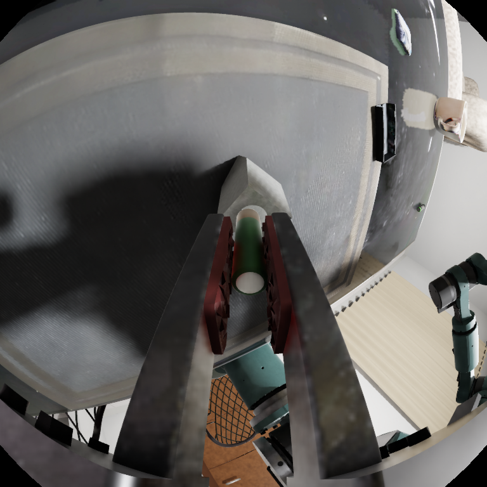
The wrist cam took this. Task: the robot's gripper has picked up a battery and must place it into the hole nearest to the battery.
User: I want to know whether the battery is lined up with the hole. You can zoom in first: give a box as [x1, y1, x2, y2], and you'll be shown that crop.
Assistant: [170, 160, 320, 310]
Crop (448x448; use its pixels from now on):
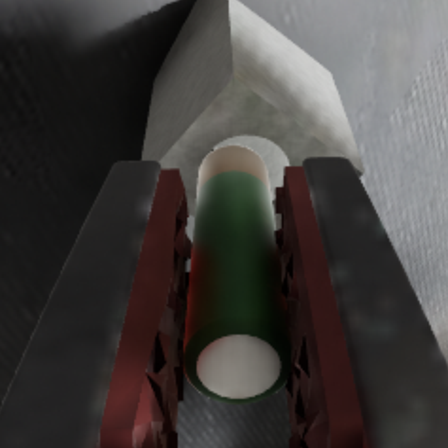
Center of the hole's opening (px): (245, 173)
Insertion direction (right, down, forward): [-0.01, -0.66, 0.76]

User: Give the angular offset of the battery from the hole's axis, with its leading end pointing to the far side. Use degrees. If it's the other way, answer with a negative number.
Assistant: 11

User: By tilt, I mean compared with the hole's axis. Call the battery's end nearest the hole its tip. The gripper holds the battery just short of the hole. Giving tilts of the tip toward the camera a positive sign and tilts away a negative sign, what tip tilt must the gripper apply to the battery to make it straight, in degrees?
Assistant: +11°

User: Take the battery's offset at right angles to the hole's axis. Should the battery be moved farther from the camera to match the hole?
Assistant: Yes

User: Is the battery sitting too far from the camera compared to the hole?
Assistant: No
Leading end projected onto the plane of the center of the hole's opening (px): (232, 154)
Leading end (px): (233, 172)
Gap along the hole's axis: 5.2 mm
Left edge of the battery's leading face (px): (199, 174)
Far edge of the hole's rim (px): (247, 208)
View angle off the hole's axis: 34 degrees

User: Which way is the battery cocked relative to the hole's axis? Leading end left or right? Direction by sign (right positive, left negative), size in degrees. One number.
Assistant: 0
